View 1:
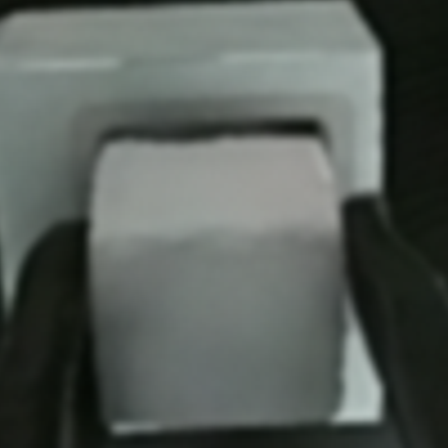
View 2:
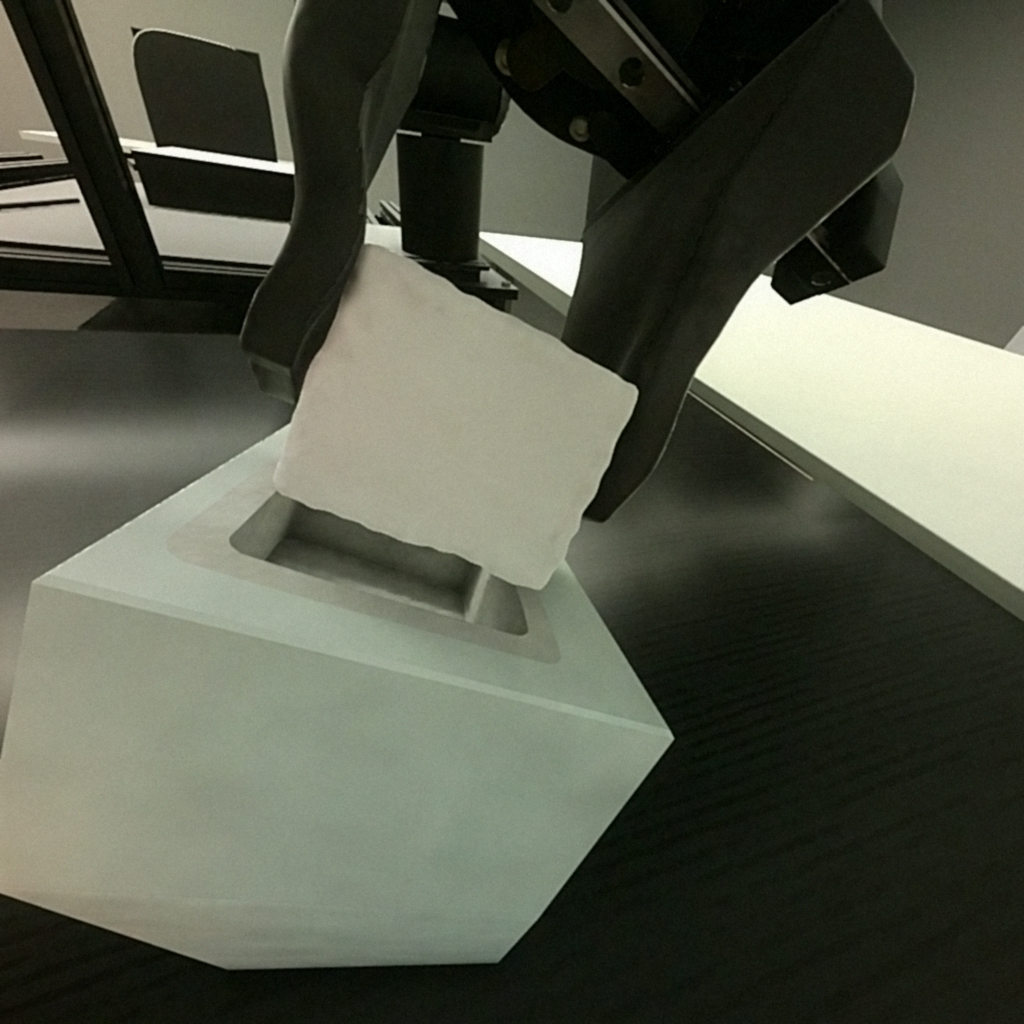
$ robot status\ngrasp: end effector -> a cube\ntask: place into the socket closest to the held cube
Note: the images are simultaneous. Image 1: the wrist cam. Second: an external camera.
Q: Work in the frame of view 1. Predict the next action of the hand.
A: Swing the cube's tail end 4.7° toward the viewer, pivoting on its leading end. Move the cube 1.8 mm away from the viewer. Then guide it straight in.
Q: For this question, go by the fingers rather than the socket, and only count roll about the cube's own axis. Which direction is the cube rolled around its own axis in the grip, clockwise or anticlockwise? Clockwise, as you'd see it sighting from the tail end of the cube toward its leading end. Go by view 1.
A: clockwise
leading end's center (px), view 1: x=211, y=230
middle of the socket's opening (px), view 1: x=215, y=227
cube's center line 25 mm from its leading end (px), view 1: x=214, y=324
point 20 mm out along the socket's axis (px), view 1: x=219, y=287
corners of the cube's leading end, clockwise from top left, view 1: x=97, y=136, x=321, y=131, x=318, y=318, x=109, y=323
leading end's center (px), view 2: x=421, y=513
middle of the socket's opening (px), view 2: x=404, y=534
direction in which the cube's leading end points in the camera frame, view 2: [-0.43, 0.88, 0.19]
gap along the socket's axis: 4.9 mm
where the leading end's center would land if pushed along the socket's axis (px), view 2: x=409, y=541
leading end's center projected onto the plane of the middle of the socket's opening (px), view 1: x=210, y=217
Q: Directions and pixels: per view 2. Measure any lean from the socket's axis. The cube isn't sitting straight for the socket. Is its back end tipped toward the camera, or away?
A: Away
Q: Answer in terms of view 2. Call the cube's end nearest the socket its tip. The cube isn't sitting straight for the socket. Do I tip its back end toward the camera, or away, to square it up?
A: Toward
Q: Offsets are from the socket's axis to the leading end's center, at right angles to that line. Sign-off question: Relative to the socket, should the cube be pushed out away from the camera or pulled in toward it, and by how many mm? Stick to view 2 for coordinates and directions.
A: Out away from the camera, 1.7 mm
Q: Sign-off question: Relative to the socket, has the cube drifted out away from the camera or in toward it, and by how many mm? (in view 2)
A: In toward the camera, 1.7 mm
